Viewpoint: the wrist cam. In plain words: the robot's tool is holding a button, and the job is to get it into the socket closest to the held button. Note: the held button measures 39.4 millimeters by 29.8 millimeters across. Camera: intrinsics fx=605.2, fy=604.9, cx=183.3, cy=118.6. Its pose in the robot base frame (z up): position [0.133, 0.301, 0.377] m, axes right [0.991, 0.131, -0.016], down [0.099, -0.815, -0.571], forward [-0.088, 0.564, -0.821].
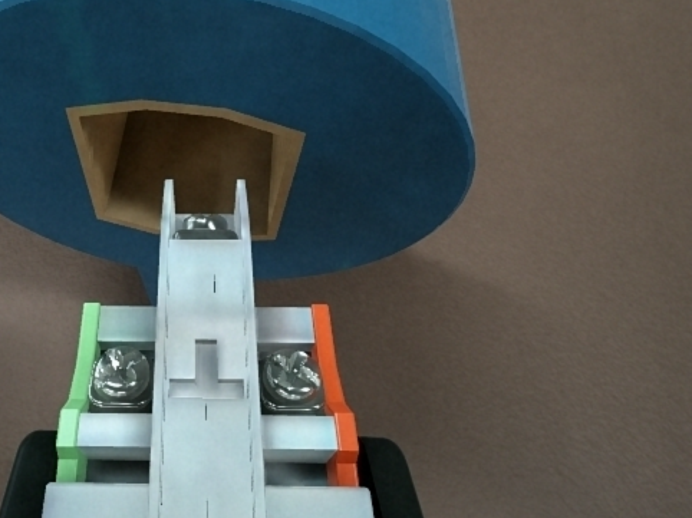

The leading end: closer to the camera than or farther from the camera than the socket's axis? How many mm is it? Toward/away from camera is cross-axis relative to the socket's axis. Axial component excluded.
8 mm closer
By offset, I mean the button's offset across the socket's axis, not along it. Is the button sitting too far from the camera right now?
No
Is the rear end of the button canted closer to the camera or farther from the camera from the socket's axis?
closer
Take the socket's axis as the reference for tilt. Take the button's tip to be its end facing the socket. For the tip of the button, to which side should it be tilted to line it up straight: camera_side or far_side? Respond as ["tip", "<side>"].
["tip", "camera_side"]
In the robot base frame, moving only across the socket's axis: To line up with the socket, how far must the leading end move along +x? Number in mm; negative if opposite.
-5
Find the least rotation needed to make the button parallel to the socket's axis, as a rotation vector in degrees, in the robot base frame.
[4, 0, -7]
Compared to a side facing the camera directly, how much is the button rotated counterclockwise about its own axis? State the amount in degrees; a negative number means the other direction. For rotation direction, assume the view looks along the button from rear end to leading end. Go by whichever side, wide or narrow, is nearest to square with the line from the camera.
0
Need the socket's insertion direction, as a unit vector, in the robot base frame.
[0.00, 1.00, 0.00]
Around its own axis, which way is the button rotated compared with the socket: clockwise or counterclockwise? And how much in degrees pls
1 deg counterclockwise
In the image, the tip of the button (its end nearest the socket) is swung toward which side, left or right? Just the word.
left
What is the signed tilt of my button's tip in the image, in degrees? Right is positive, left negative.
-6°
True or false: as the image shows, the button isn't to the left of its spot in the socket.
True
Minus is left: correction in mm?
-4 mm
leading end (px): (204,235)
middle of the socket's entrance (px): (184,182)
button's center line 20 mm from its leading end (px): (205,373)
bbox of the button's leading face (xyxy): [164, 174, 244, 281]
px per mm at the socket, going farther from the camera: 2.7
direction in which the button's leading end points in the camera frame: [0.02, -0.78, 0.63]
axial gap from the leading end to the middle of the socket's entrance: 13 mm
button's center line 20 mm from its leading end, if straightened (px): (187,374)
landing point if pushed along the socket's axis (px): (213,162)
